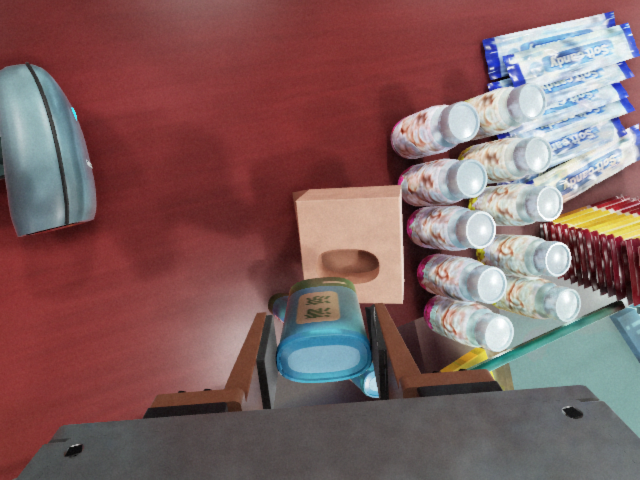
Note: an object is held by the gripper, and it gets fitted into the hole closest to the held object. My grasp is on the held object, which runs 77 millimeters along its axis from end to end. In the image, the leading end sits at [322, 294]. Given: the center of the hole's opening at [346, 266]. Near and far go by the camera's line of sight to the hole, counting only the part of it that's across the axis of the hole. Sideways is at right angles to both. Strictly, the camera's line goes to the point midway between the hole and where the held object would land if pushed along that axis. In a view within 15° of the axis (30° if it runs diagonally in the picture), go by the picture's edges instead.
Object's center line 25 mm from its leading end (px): [322, 311]
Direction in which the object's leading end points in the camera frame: [0.00, -0.23, 0.97]
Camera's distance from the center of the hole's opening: 28.9 cm
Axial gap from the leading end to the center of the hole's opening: 37.8 mm
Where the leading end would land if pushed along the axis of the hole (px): [333, 271]
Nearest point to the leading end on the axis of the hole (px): [337, 290]
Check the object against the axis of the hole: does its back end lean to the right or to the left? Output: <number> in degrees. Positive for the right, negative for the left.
9.2
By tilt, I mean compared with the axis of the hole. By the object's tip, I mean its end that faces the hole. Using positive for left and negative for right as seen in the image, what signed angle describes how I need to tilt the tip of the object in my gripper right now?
-9.2°
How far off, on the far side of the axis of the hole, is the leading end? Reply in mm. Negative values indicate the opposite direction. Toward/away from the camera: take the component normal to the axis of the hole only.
6.6
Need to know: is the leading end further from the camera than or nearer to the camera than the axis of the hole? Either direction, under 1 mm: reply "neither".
Further
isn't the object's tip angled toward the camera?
no
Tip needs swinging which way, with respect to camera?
Toward the camera.
